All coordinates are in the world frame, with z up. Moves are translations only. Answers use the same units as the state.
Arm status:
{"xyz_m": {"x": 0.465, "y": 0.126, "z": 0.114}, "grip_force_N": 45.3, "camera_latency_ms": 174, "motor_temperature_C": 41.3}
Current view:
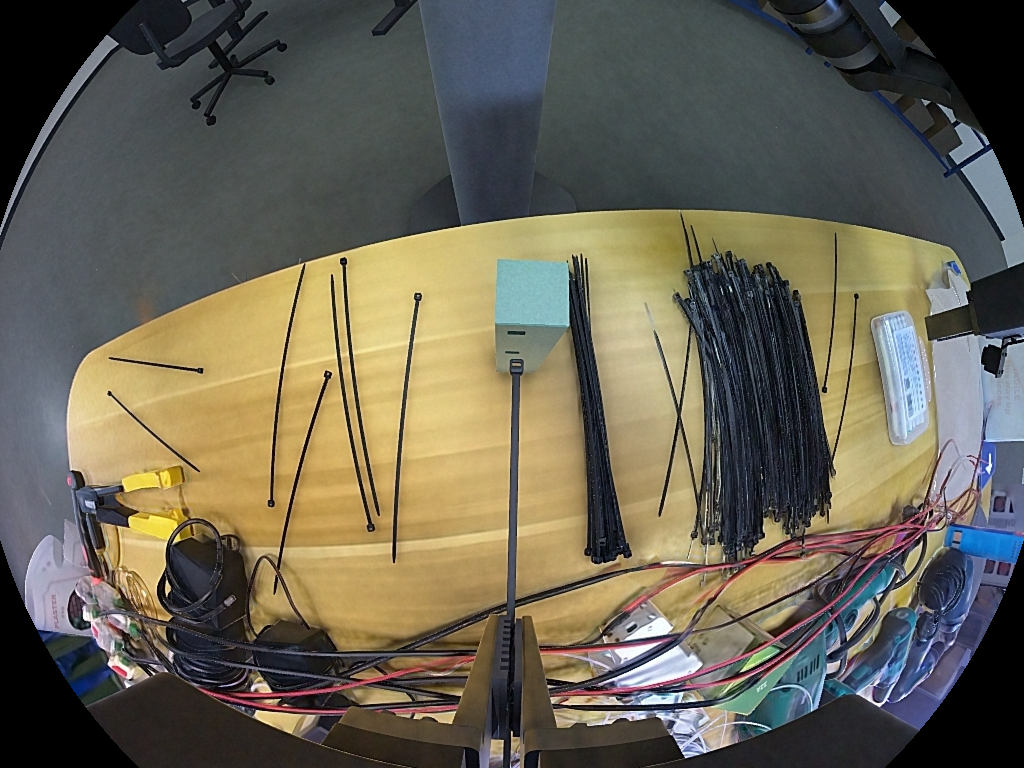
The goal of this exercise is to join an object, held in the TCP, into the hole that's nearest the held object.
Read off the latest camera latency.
174 ms
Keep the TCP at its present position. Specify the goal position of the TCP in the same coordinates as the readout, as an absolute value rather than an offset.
{"x": 0.465, "y": 0.126, "z": 0.114}
